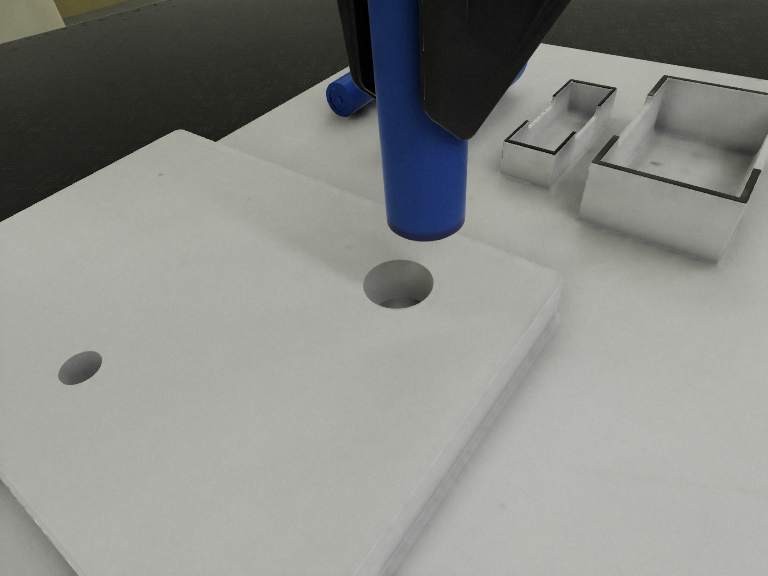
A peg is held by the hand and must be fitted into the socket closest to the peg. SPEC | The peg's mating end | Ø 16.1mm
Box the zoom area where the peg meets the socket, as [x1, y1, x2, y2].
[270, 70, 620, 420]
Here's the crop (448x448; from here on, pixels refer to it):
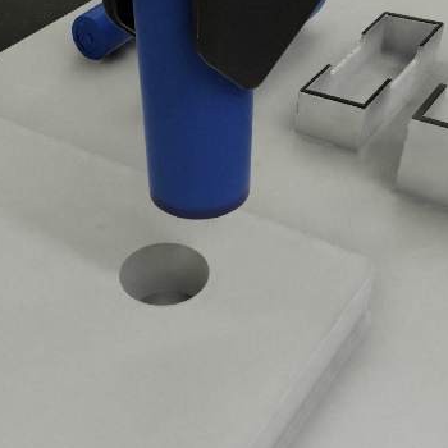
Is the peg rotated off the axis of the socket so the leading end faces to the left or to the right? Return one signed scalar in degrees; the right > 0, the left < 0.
-0.2
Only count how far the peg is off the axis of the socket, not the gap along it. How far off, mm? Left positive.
-6.9 mm
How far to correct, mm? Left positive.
6.9 mm
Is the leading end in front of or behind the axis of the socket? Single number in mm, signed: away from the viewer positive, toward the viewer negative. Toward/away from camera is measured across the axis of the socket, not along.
-4.4
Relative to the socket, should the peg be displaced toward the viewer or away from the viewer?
Away from the viewer
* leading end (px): (199, 190)
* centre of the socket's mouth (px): (163, 272)
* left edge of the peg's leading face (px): (149, 193)
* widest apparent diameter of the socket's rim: 89 px
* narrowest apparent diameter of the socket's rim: 61 px
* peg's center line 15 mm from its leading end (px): (197, 105)
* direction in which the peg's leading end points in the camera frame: [0.07, 0.73, 0.68]
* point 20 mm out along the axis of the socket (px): (156, 186)
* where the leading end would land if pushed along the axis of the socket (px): (201, 286)
